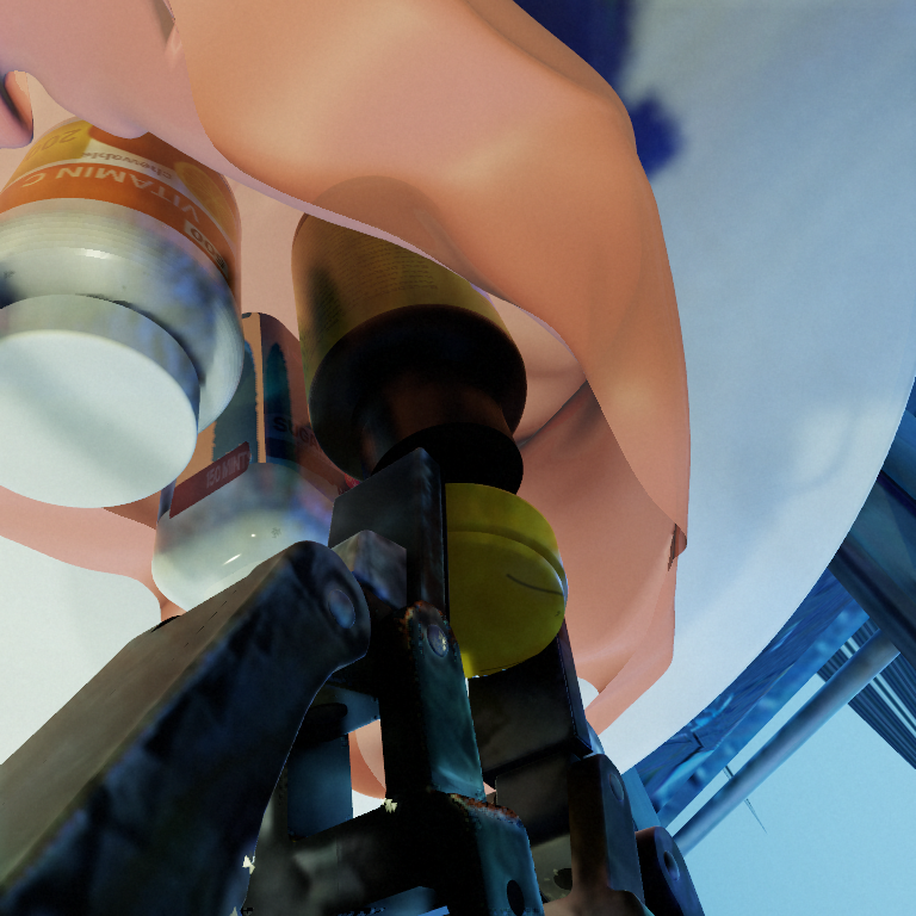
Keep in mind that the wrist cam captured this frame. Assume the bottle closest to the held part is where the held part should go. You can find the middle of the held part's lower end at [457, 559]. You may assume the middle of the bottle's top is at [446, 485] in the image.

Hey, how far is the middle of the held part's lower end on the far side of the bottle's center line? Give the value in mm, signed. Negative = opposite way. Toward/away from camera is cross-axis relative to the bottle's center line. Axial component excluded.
12

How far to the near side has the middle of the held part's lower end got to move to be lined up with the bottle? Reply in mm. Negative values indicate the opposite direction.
12

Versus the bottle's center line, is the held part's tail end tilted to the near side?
yes

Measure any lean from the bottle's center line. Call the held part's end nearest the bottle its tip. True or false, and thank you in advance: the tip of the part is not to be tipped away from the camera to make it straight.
True
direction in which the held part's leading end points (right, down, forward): [-0.03, -0.62, 0.79]
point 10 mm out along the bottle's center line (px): [458, 521]
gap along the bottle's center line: 9 mm
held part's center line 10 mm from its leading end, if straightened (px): [469, 599]
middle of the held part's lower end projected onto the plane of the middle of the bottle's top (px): [447, 526]
